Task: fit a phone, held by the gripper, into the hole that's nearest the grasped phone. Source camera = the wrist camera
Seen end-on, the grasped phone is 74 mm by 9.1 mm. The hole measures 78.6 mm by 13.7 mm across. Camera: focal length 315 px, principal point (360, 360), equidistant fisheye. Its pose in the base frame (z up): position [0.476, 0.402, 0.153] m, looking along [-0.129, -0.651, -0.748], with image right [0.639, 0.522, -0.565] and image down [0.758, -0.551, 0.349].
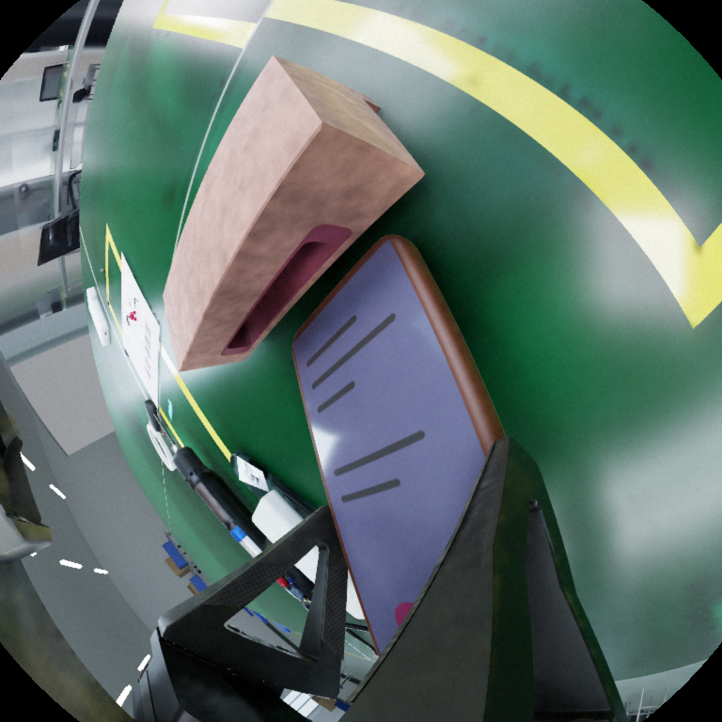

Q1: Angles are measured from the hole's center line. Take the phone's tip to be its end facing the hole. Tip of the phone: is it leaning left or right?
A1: Right.

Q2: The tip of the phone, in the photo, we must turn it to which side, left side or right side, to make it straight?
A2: left

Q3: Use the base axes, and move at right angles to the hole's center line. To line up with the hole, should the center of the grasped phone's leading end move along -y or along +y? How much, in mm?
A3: -y, 19 mm

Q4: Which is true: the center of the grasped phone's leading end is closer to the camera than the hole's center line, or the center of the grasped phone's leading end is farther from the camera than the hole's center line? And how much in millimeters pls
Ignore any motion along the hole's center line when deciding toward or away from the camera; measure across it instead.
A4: closer, 1 mm

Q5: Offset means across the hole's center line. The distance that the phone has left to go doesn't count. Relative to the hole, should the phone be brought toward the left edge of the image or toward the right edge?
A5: It should be brought toward the left edge.

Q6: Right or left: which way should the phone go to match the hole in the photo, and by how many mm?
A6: Left, 28 mm

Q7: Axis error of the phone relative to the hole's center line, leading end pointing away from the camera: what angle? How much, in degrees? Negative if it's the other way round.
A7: 13

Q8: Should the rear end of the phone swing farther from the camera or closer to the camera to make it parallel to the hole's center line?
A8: farther

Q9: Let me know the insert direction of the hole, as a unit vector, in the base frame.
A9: [-0.96, 0.18, -0.23]

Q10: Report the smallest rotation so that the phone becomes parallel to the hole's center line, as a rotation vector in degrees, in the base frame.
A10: [4, 13, -5]
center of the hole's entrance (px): (270, 305)
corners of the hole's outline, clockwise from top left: (306, 240), (338, 244), (249, 346), (225, 349)
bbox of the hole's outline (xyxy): [225, 240, 338, 349]
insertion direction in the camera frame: [-0.39, -0.90, 0.18]
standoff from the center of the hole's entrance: 6 mm
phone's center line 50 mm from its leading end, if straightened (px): (390, 408)
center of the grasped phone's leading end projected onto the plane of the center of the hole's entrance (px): (333, 278)
